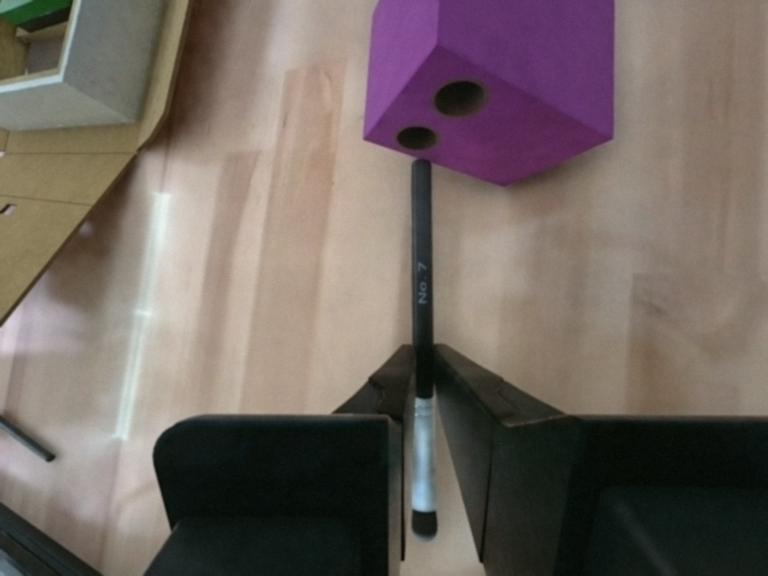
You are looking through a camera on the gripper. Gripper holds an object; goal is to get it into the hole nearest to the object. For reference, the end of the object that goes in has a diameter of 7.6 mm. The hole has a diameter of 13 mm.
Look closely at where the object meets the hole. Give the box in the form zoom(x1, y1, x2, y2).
zoom(320, 100, 480, 260)
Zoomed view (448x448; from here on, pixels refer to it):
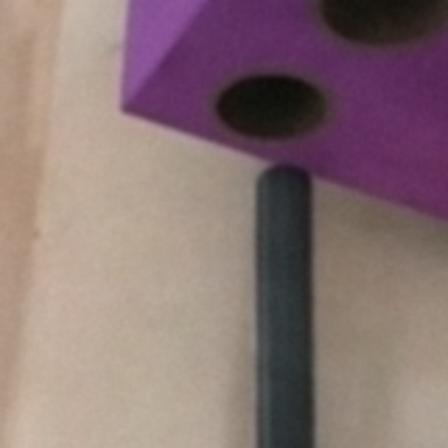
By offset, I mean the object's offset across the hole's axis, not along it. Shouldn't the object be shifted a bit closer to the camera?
Yes
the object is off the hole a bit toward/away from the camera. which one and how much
away, 2.8 mm
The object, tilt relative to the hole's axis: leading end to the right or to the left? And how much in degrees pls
4° left
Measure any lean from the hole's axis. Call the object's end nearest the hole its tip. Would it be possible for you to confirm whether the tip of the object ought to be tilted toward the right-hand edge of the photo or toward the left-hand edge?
It ought to be tilted toward the right-hand edge.
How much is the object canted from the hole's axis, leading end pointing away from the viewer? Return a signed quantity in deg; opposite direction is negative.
-9
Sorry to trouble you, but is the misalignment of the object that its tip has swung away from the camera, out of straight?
No
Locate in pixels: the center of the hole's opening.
[271, 109]
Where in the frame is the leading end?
[282, 165]
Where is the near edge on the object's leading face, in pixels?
[284, 154]
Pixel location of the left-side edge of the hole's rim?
[215, 108]
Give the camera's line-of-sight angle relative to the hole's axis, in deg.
59
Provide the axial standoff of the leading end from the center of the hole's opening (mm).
5.3
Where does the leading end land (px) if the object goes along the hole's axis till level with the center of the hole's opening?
[285, 123]
